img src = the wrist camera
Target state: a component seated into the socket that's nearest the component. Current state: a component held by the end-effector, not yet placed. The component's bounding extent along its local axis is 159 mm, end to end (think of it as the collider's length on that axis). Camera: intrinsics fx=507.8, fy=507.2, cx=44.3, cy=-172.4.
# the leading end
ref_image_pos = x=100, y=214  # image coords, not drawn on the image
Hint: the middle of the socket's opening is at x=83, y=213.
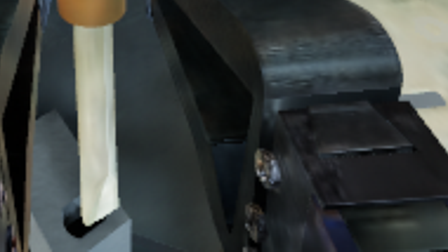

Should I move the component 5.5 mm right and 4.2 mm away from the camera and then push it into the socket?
No. That move goes the wrong way. Tilt the component's tail end 11.4 deg toward the camera, pivoting on its leading end. Move the component 5.5 mm left and 4.2 mm away from the camera. Then push it straight in.
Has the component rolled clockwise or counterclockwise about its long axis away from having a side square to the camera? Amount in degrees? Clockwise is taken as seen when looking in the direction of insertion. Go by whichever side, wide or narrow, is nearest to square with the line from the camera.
32.6 deg counterclockwise
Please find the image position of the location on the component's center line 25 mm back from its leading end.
x=97, y=151
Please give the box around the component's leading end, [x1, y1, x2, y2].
[81, 200, 119, 228]
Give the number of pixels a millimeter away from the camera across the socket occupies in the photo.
3.3
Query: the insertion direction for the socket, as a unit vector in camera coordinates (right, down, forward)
[0.07, 0.90, 0.43]
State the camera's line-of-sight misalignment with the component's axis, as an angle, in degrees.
38.5
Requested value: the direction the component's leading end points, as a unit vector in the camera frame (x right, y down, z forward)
[0.06, 0.97, 0.24]
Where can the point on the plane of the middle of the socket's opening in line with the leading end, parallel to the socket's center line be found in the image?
x=101, y=227
